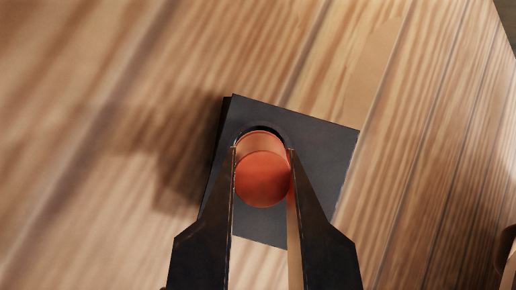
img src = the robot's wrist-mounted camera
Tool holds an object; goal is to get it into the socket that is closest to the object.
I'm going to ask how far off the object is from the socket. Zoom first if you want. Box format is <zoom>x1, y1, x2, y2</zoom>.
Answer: <zoom>200, 100, 320, 220</zoom>
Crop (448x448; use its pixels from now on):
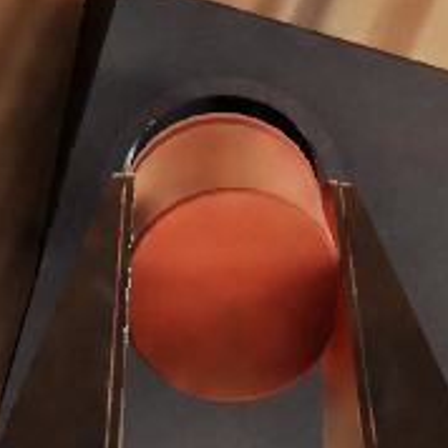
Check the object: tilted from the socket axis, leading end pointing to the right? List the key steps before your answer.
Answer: Leading end at [220, 208]
20 mm back along its center line: [230, 281]
If it were straight, that would be at [222, 237]
The difference has a component of 8.4 px to the right
At about 13.6 px/mm, that's 8.4 / 13.6 = 0.6 mm
Its rear end leans asin(0.6 / 20) = 2° that way, so its leading end points to the left
So: No
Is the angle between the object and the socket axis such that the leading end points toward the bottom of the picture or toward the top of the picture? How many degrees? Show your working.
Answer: Leading end at [220, 208]
20 mm back along its center line: [230, 281]
If it were straight, that would be at [222, 237]
The difference has a component of 44.6 px toward the bottom of the picture
At about 13.41 px/mm, that's 44.6 / 13.41 = 3.3 mm
Its rear end leans asin(3.3 / 20) = 9° that way, so its leading end points toward the top of the picture
So: Up, 9°
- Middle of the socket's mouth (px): [223, 200]
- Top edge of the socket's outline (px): [223, 94]
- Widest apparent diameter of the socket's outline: 212 px
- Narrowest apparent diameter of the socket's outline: 207 px
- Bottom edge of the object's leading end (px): [220, 302]
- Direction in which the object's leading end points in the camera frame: [-0.03, -0.24, 0.97]
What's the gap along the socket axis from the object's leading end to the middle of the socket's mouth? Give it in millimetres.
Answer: Hard to tell when looking along the axis: roughly 5 to 19 mm. A side view would settle it.
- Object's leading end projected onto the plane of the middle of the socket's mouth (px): [220, 199]
